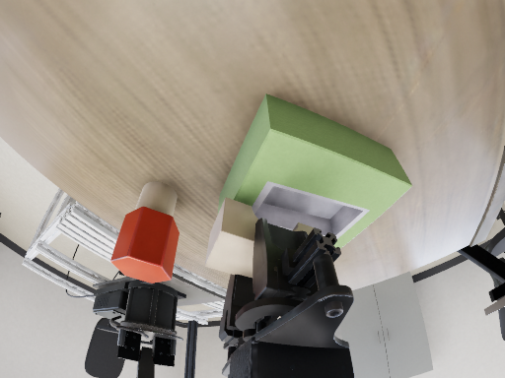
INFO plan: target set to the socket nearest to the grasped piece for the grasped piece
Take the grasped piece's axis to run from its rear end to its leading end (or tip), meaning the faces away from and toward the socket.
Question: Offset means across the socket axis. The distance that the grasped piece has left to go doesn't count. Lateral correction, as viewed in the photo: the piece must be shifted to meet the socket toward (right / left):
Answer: Right
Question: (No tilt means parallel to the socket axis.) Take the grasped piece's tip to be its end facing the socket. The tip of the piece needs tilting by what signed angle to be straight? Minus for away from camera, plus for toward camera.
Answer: +15°
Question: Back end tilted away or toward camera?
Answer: toward
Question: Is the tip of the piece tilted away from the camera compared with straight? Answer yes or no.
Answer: yes
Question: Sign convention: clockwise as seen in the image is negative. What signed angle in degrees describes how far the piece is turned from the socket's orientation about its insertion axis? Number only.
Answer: -2
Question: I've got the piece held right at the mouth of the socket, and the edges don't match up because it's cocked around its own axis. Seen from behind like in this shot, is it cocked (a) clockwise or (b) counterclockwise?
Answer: a
